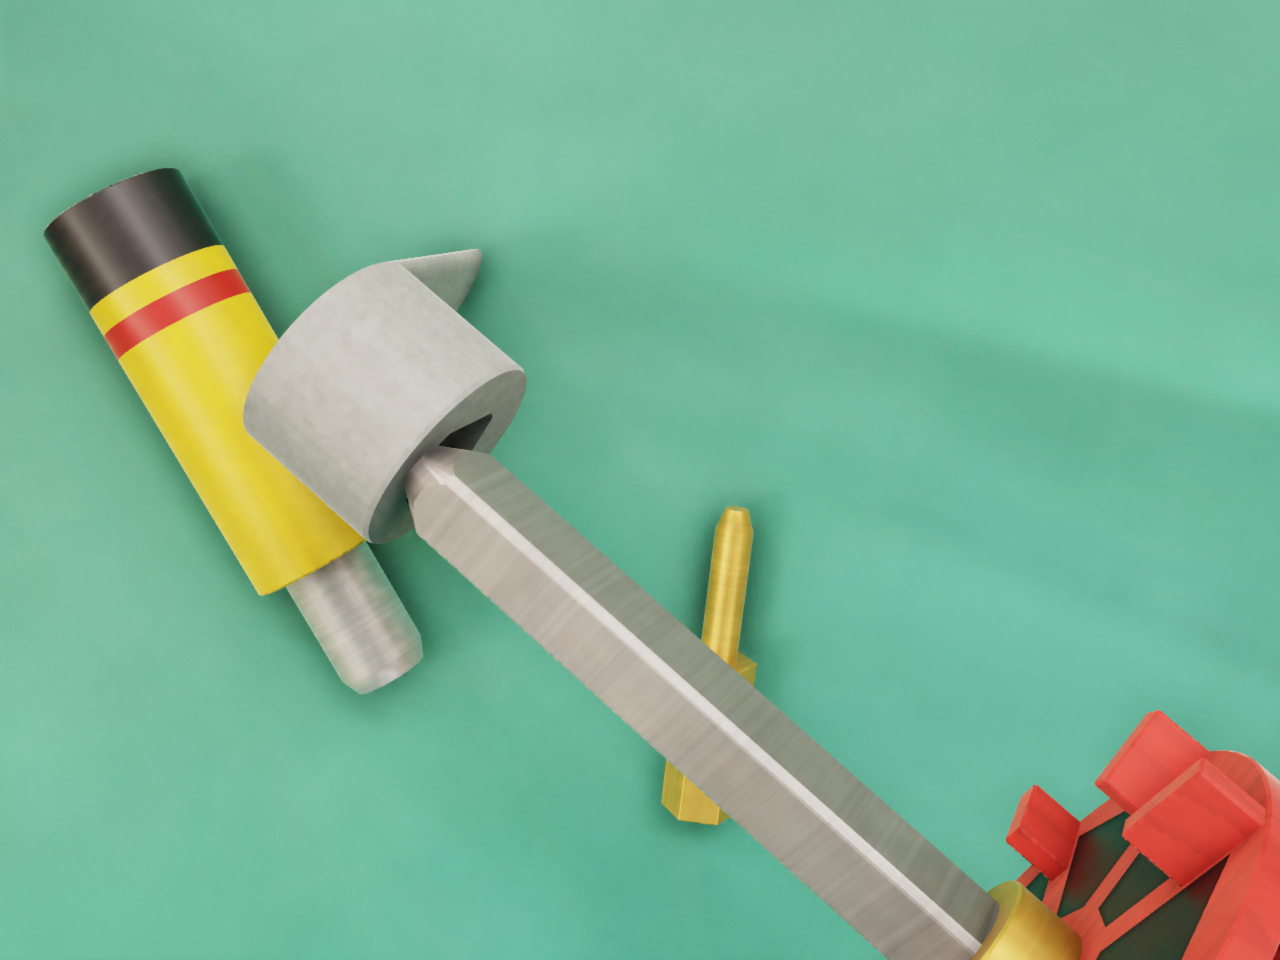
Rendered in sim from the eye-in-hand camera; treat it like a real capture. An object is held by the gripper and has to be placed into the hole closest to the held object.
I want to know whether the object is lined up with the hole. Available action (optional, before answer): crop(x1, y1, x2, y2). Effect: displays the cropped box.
crop(300, 290, 650, 640)
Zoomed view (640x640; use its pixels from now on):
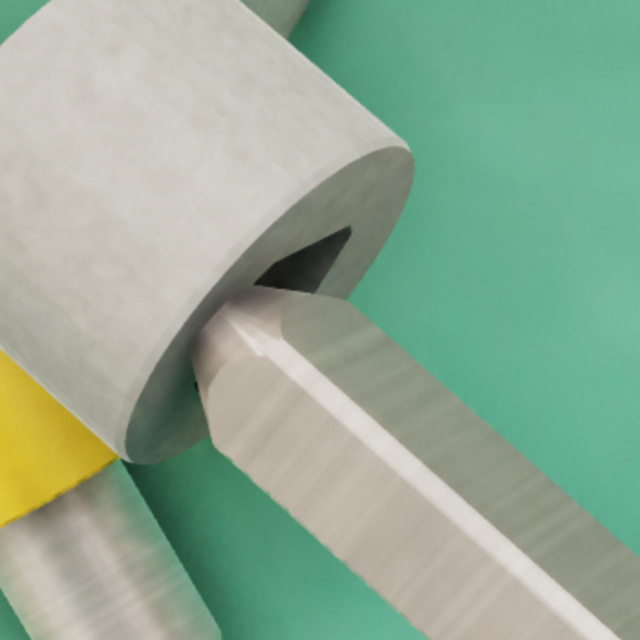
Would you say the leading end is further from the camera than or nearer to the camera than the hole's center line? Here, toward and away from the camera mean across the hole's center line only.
nearer
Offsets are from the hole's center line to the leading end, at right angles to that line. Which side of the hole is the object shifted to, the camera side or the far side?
The camera side, 7.7 mm.
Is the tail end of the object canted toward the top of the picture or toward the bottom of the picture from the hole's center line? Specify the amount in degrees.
0°
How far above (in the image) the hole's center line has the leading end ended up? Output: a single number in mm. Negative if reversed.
-2.7
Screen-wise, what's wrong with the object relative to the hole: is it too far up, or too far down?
It's too far down on the screen.
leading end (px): (225, 322)
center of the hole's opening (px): (274, 307)
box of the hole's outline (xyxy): [186, 220, 359, 397]
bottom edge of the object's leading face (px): (181, 370)
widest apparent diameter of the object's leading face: 129 px
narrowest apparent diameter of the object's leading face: 35 px
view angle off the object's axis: 74°
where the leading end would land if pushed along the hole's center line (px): (219, 317)
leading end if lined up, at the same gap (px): (279, 312)
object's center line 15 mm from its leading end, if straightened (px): (406, 482)
